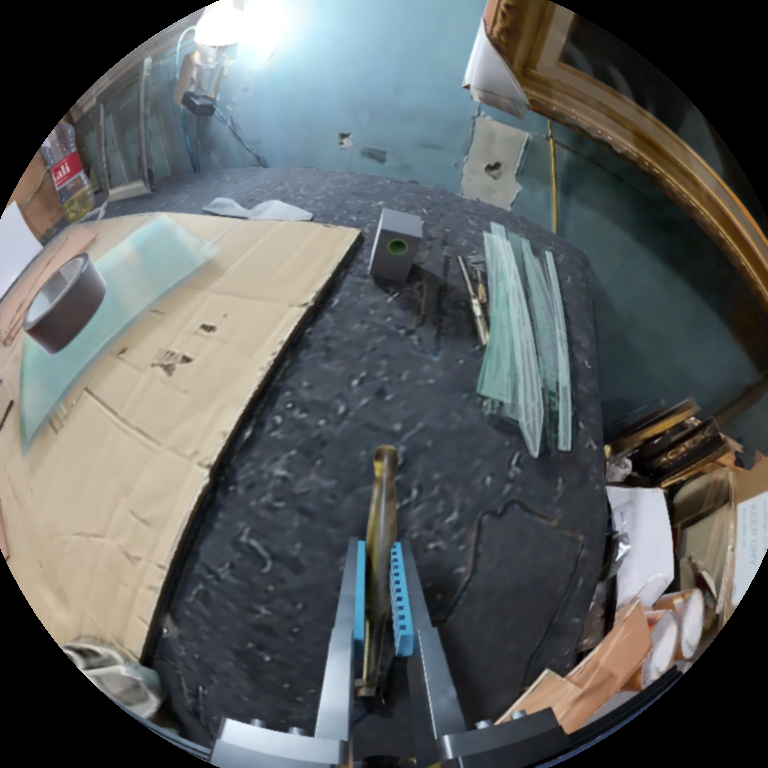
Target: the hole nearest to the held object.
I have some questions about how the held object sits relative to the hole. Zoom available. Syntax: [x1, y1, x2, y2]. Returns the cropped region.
[180, 160, 600, 580]
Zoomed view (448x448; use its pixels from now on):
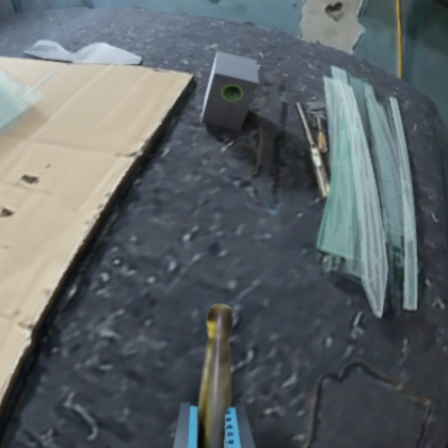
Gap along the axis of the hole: 146 mm
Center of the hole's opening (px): (231, 93)
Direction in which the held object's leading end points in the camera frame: [0.07, -0.95, 0.30]
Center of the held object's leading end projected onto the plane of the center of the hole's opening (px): (231, 92)
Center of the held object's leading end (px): (221, 304)
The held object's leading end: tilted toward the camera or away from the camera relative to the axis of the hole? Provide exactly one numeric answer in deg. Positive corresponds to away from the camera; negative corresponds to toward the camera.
-12
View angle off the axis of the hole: 33°
